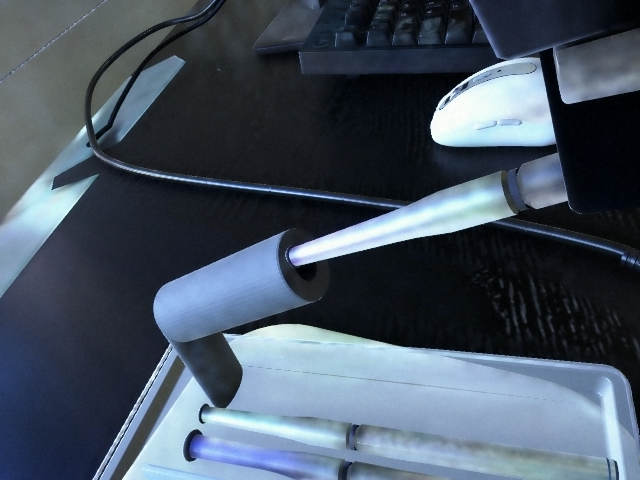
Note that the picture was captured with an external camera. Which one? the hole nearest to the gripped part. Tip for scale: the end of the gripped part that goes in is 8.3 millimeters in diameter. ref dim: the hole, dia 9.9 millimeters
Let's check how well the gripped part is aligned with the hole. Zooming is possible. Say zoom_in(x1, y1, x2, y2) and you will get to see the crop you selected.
zoom_in(210, 170, 390, 350)
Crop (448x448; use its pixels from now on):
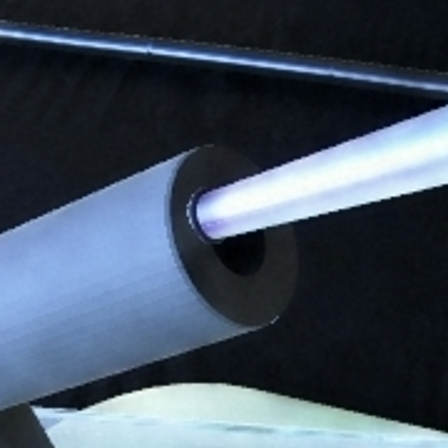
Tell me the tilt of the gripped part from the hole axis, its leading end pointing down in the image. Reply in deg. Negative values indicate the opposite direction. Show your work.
Leading end at (205, 217)
20 mm back along its center line: (357, 172)
If it were straight, that would be at (351, 159)
The difference has a component of 14.1 px down in the image
At about 10.12 px/mm, that's 14.1 / 10.12 = 1.4 mm
Its rear end leans asin(1.4 / 20) = 4° that way, so its leading end points up in the image
Answer: -4
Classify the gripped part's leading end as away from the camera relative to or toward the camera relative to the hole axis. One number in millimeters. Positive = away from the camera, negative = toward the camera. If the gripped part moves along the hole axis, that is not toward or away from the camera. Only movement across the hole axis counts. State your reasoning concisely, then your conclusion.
Leading end at (205, 217), hole at (236, 234)
Gap along the axis ≈ 4.0 mm
Pushed straight in, it lands at (179, 227)
Its miss has a component of 50.7 px toward the camera
Scale that way ≈ 5.68 px/mm
Offset = 50.7 / 5.68 = 8.9 mm
Answer: -8.9
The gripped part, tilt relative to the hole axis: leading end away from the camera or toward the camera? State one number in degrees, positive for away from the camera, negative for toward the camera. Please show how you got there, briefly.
Leading end at (205, 217)
20 mm back along its center line: (357, 172)
If it were straight, that would be at (351, 159)
The difference has a component of 1.8 px away from the camera
At about 5.45 px/mm, that's 1.8 / 5.45 = 0.3 mm
Its rear end leans asin(0.3 / 20) = 1° that way, so its leading end points toward the camera
Answer: -1
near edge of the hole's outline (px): (211, 244)
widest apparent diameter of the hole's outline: 87 px
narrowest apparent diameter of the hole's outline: 54 px
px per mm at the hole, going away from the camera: 5.4
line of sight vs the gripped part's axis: 51 degrees
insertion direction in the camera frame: [-0.75, 0.30, 0.59]
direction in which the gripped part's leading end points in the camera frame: [-0.78, 0.24, 0.57]
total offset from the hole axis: 9.4 mm
